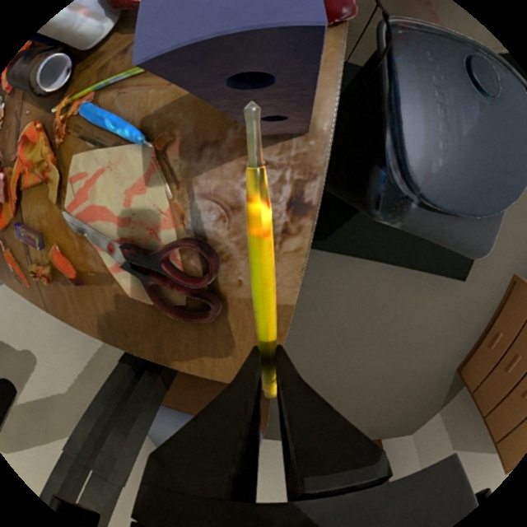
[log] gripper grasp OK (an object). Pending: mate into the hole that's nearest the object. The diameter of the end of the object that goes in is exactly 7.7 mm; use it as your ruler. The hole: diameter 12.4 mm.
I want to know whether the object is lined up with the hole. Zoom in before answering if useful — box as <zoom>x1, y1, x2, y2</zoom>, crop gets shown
<zoom>170, 60, 310, 200</zoom>
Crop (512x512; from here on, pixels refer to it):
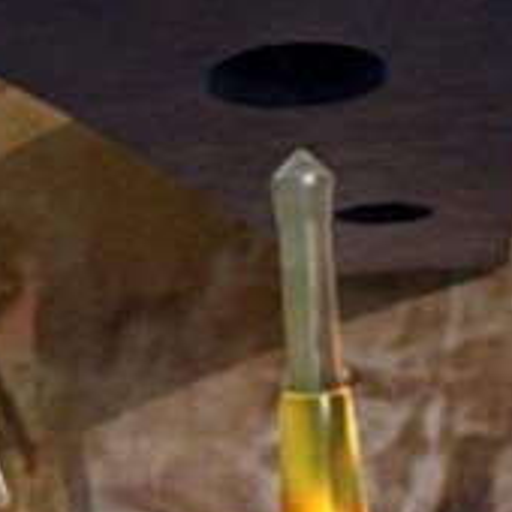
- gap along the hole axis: 5 mm
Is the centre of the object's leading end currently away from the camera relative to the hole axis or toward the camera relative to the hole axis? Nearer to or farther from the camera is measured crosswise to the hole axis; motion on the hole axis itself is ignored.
away
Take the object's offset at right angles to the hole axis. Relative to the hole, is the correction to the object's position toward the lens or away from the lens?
Toward the lens
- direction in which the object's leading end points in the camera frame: [-0.05, -0.84, -0.55]
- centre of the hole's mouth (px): (296, 78)
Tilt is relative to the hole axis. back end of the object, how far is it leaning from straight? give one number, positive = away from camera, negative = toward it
+9°
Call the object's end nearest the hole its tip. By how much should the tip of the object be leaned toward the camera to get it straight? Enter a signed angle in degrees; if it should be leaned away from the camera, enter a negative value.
-9°
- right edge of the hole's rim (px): (390, 75)
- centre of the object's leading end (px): (299, 147)
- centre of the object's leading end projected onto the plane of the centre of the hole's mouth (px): (296, 92)
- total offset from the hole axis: 3 mm
